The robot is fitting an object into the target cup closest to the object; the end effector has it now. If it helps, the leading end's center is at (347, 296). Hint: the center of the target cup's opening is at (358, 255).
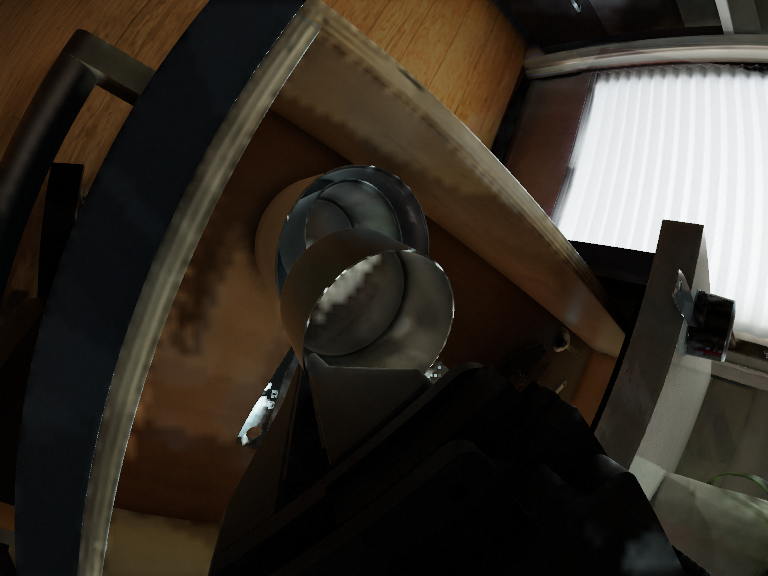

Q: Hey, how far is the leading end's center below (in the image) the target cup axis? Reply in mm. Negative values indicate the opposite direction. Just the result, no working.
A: 17.3
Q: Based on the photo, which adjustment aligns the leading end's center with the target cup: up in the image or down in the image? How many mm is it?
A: up, 17.3 mm
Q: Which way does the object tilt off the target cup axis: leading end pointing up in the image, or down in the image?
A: up
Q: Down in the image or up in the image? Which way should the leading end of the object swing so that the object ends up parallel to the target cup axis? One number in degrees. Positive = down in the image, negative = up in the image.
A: 12
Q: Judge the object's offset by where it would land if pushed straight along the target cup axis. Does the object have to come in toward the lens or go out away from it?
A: out
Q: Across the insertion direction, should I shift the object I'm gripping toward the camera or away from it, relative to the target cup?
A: I should shift it away from the camera.
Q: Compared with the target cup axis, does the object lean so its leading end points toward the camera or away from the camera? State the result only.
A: away
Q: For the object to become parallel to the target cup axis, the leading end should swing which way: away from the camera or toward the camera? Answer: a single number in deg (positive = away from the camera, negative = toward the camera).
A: -2
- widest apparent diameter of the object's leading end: 140 px
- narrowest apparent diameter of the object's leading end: 114 px
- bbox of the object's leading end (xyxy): [281, 227, 407, 357]
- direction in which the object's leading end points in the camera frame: [-0.48, -0.37, 0.79]
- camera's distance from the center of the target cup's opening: 18.2 cm
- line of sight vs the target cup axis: 33 degrees
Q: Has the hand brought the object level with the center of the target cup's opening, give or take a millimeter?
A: no
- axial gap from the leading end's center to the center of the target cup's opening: 30.9 mm
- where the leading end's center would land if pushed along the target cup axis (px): (312, 281)
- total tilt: 12 degrees
